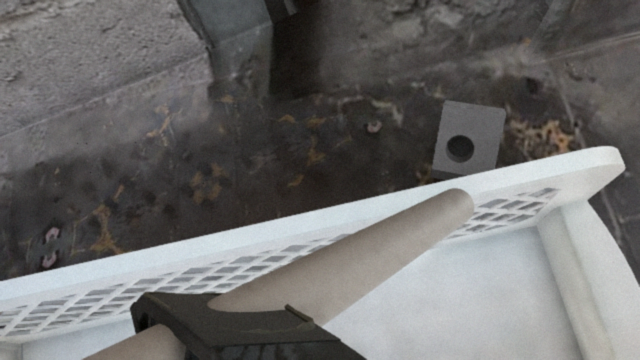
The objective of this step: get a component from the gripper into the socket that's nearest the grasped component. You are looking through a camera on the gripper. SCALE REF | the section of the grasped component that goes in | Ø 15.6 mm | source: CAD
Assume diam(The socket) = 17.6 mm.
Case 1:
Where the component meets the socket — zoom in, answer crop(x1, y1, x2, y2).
crop(390, 90, 570, 270)
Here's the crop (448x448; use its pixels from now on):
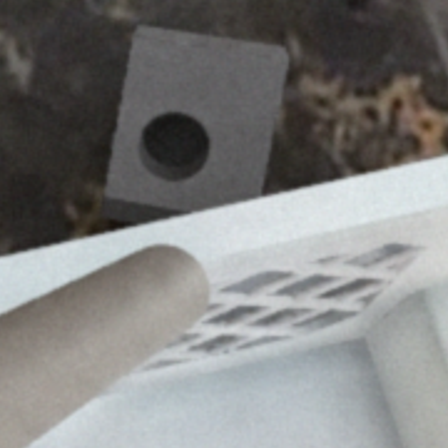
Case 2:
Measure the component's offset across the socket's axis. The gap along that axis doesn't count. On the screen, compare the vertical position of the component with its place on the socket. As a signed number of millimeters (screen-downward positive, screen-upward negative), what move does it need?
-3 mm
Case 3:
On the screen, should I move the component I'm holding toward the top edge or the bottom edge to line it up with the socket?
top
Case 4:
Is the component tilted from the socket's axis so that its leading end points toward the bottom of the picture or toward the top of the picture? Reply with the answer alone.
Down
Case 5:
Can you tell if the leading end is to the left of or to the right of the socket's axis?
Right
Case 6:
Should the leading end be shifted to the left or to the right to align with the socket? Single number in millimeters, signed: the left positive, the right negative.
2
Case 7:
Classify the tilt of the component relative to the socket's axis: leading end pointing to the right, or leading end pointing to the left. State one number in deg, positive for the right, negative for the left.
13
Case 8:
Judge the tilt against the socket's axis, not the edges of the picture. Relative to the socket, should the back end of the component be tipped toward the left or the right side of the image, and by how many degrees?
Toward the right side, 13 degrees
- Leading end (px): (164, 289)
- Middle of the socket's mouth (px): (173, 147)
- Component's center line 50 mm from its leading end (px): (67, 346)
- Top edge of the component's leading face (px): (167, 244)
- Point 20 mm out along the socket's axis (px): (170, 161)
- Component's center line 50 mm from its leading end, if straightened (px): (149, 389)
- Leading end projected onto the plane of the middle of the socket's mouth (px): (182, 159)
